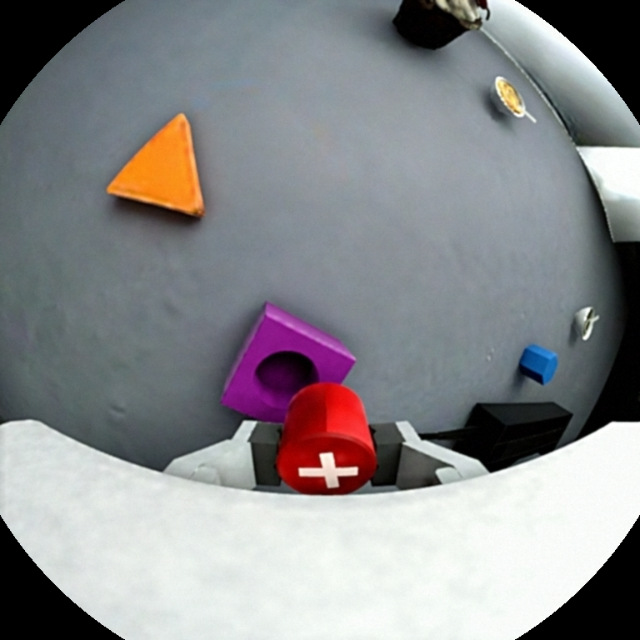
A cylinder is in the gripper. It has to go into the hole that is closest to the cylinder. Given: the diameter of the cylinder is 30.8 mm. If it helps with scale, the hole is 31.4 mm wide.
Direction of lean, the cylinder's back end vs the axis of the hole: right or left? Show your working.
Leading end at (325, 414)
30 mm back along its center line: (326, 469)
If it were straight, that would be at (346, 467)
The difference has a component of 20.1 px left
At about 3.26 px/mm, that's 20.1 / 3.26 = 6.2 mm
Its back end leans asin(6.2 / 30) = 12° that way, so its leading end points right
Answer: left
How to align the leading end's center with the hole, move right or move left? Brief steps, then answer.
Leading end at (325, 414), hole at (286, 381)
Gap along the axis ≈ 24.7 mm
Pushed straight in, it lands at (314, 385)
Its miss has a component of 25.9 px right
Scale that way ≈ 2.09 px/mm
Offset = 25.9 / 2.09 = 12.4 mm
Answer: left
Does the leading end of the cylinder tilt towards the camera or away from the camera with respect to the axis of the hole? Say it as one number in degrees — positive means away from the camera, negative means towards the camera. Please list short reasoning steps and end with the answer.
Leading end at (325, 414)
30 mm back along its center line: (326, 469)
If it were straight, that would be at (346, 467)
The difference has a component of 3.0 px towards the camera
At about 1.99 px/mm, that's 3.0 / 1.99 = 1.5 mm
Its back end leans asin(1.5 / 30) = 3° that way, so its leading end points away from the camera
Answer: 3
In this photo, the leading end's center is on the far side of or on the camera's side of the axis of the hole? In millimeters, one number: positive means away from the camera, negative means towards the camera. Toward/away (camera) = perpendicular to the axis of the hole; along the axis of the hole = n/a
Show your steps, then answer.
Leading end at (325, 414), hole at (286, 381)
Gap along the axis ≈ 24.7 mm
Pushed straight in, it lands at (314, 385)
Its miss has a component of 11.4 px away from the camera
Scale that way ≈ 1.81 px/mm
Offset = 11.4 / 1.81 = 6.3 mm
Answer: 6.3
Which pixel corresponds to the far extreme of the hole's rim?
(294, 407)
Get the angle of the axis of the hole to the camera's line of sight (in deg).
29
